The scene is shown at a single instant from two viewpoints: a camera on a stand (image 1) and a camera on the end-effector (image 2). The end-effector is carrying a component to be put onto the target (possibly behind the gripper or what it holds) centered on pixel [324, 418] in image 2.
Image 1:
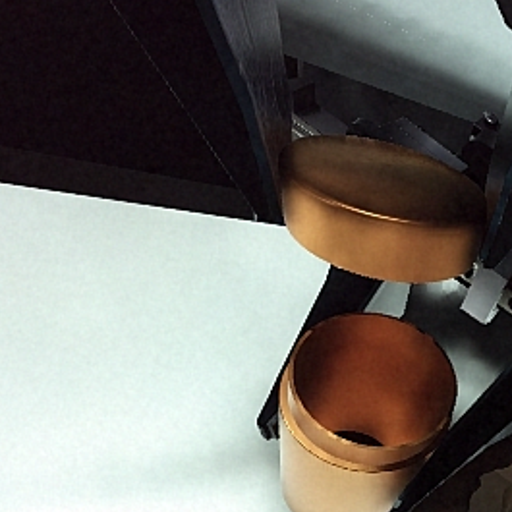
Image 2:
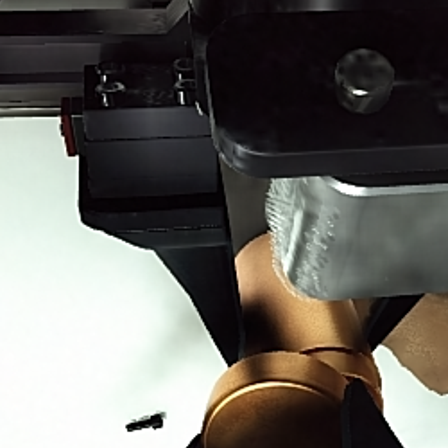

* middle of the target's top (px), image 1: (380, 376)
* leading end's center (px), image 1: (389, 232)
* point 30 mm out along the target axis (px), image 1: (419, 264)
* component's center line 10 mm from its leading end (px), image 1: (393, 176)
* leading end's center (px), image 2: (283, 417)
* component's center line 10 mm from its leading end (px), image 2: (280, 446)
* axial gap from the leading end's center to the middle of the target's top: 0.0151 m
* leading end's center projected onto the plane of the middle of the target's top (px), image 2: (272, 370)
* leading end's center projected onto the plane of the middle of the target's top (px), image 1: (375, 287)

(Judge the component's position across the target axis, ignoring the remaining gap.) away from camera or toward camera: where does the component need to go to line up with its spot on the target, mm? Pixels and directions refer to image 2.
away from camera, 20.2 mm

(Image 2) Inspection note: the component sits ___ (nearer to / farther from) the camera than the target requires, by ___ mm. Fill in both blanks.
Nearer to, 20.2 mm

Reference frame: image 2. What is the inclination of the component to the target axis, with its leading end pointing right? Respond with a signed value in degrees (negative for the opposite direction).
+11

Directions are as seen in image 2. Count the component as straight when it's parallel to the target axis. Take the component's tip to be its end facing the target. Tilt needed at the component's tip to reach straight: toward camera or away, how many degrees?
Toward, 11°

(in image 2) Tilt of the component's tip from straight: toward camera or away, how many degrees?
Away, 11°

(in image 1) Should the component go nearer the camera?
Yes

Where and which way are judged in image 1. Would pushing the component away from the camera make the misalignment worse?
Yes
